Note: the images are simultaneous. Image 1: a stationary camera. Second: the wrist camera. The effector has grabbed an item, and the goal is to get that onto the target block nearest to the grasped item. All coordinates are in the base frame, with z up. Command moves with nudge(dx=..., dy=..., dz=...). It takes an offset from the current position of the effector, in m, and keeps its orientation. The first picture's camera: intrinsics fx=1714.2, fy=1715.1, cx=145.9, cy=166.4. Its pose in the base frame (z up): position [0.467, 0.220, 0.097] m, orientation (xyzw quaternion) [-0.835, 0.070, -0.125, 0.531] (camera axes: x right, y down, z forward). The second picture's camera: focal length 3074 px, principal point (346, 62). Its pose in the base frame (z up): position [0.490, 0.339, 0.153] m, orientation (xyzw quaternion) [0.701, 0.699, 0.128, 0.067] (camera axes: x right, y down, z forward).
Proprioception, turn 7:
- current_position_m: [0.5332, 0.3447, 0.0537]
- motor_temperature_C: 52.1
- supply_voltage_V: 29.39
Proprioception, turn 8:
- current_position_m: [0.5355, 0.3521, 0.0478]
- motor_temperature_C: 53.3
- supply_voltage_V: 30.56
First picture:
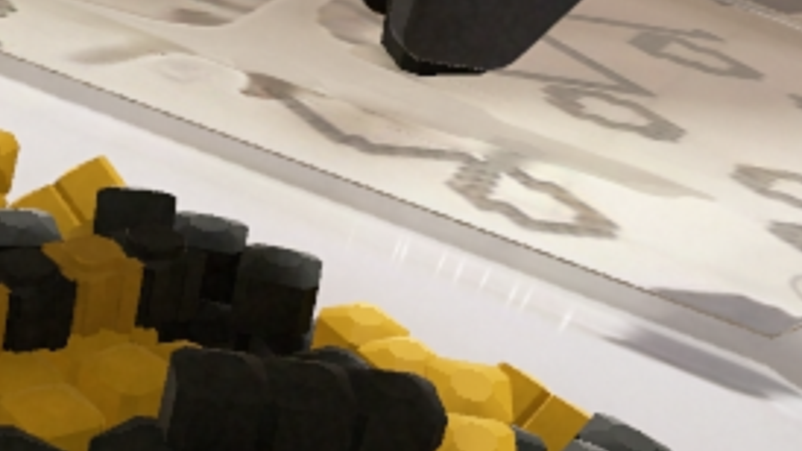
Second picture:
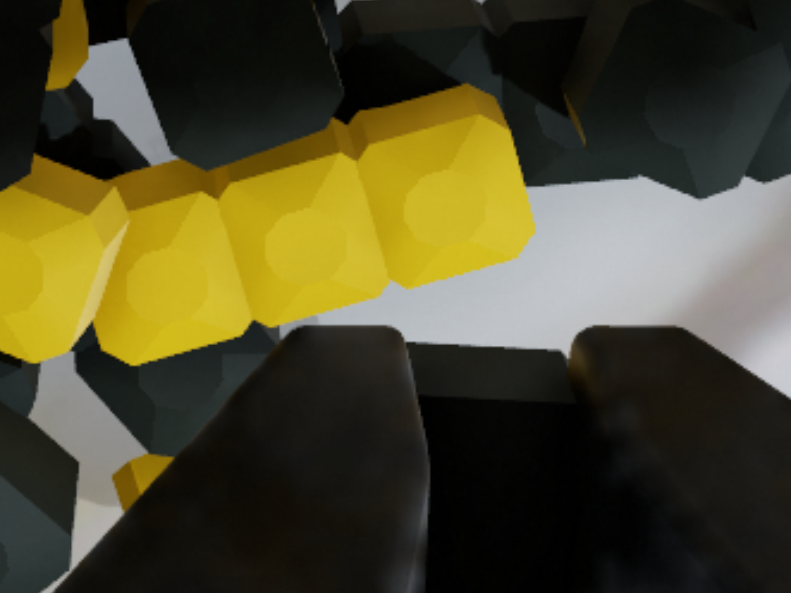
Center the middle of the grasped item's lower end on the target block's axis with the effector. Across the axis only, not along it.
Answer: nudge(dx=0.0016, dy=-0.0041, dz=0.0000)
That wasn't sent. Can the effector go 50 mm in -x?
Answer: nudge(dx=-0.0500, dy=0.0000, dz=0.0000)
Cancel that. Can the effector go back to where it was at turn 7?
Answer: nudge(dx=-0.0023, dy=-0.0074, dz=0.0059)
